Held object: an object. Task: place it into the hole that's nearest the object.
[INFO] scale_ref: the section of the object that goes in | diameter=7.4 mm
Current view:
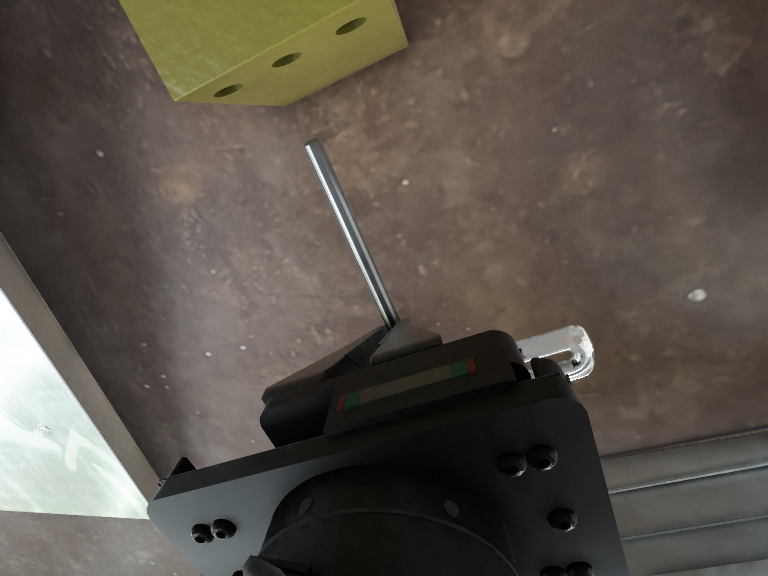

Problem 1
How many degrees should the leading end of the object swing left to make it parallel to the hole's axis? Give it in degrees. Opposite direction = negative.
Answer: -1
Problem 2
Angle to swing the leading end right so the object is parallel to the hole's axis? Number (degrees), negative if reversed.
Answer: 1
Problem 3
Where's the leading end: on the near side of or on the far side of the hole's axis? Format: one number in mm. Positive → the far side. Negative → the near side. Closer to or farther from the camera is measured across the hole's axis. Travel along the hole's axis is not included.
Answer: 2.4
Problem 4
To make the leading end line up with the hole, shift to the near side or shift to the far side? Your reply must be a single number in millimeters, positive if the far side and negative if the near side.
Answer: -2.4
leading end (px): (310, 140)
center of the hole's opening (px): (286, 60)
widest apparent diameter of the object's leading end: 19 px
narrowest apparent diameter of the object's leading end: 1 px
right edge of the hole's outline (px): (301, 53)
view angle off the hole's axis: 77 deg
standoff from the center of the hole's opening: 26.8 mm
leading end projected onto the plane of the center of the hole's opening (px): (277, 65)
